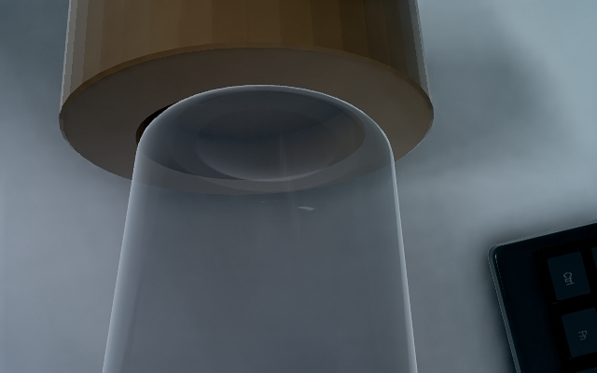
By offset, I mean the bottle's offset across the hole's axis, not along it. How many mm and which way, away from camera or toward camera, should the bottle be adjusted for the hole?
13 mm away from the camera.
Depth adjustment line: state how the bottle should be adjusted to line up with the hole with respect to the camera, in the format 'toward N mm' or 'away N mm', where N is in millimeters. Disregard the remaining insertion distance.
away 13 mm
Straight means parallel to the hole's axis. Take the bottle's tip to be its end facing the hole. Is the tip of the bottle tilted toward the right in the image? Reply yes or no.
yes
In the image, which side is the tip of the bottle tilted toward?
Right
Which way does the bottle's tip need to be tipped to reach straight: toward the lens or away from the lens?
Toward the lens, by 8°.
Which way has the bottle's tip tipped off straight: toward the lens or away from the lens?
Away from the lens, by 8°.
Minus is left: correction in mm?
-4 mm
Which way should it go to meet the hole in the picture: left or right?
Left
